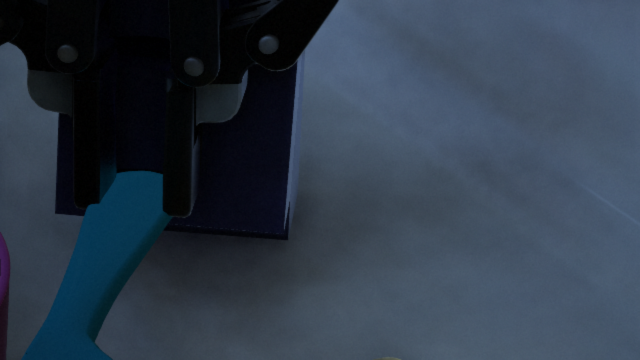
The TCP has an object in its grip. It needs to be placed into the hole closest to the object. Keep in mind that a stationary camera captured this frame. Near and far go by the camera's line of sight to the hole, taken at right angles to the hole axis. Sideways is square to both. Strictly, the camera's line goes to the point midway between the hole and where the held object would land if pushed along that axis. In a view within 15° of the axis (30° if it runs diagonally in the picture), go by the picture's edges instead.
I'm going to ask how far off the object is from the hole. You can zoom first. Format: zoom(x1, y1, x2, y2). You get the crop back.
zoom(60, 100, 280, 320)
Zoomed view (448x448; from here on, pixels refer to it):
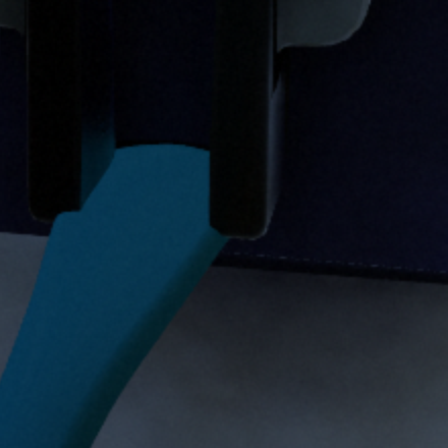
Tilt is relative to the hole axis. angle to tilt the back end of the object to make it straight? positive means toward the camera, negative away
+5°
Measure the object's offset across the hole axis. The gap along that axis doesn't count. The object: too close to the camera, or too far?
Too close
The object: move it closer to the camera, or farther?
Farther
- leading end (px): (176, 159)
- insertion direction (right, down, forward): [0.03, -0.25, 0.97]
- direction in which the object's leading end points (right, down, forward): [0.05, -0.33, 0.94]
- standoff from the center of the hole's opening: 0.002 m
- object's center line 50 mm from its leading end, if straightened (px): (113, 262)
